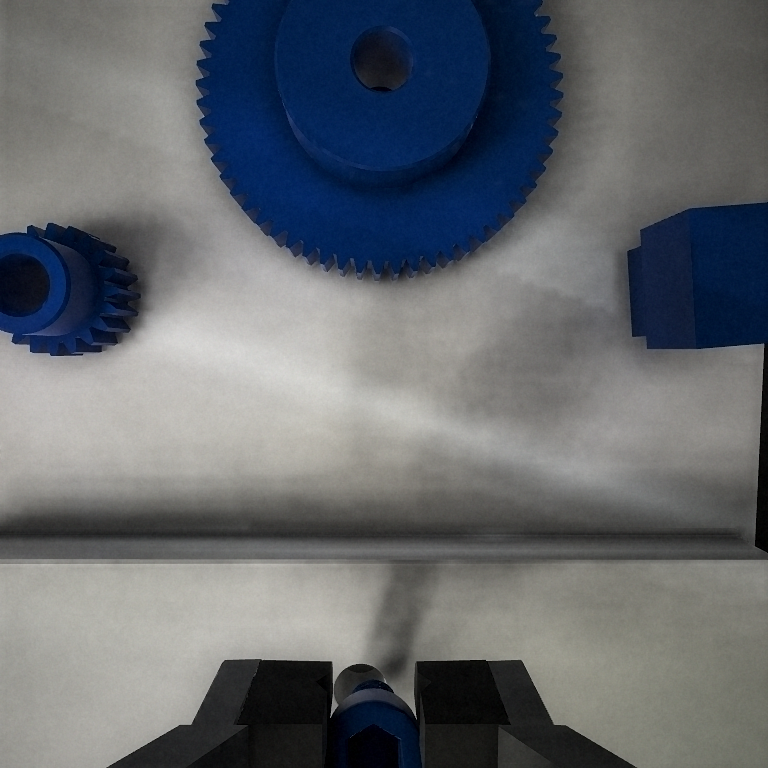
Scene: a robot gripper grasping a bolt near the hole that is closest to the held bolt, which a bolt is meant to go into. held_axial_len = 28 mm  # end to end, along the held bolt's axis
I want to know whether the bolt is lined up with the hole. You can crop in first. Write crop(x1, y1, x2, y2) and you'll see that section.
crop(330, 608, 490, 768)
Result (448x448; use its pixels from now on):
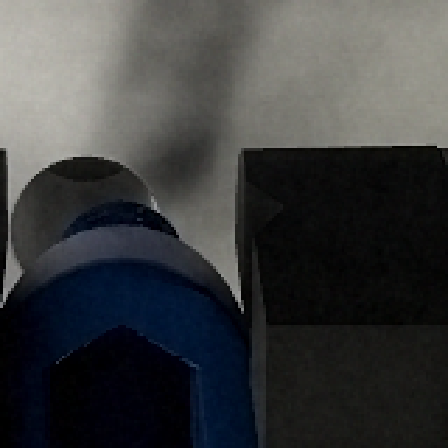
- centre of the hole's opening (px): (85, 229)
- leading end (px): (120, 273)
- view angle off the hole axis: 30°
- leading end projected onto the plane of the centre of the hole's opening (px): (118, 230)
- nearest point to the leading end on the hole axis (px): (85, 273)
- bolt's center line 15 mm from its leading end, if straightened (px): (125, 447)
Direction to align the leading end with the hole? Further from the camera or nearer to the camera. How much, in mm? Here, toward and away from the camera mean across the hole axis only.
0.1 mm nearer
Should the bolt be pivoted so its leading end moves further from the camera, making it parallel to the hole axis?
no
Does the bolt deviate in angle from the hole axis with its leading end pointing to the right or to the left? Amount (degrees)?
1° right
